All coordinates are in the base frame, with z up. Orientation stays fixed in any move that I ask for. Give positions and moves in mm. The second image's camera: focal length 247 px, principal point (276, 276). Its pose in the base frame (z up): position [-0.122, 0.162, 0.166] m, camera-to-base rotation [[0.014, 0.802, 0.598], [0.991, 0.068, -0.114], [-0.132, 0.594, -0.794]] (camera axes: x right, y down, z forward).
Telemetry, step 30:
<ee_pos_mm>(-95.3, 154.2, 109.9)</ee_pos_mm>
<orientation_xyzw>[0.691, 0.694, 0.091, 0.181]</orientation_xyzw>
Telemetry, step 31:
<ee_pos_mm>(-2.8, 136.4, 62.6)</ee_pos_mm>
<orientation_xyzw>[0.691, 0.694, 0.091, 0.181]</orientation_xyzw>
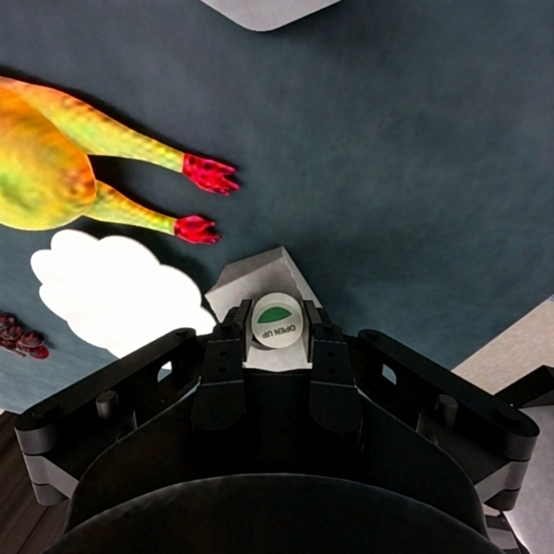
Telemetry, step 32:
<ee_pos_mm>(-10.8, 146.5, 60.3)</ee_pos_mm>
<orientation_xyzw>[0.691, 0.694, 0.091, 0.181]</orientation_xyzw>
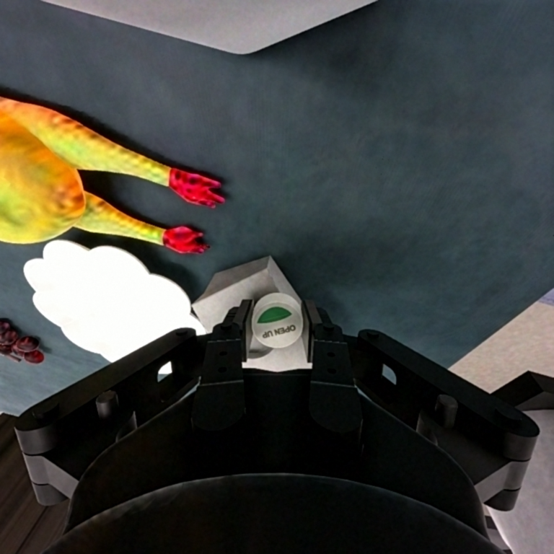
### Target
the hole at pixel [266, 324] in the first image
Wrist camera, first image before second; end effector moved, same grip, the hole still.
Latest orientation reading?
[0.691, 0.694, 0.091, 0.181]
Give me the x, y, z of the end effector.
(-10.8, 146.5, 60.3)
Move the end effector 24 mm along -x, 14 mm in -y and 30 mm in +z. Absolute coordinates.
(-34.8, 132.5, 90.3)
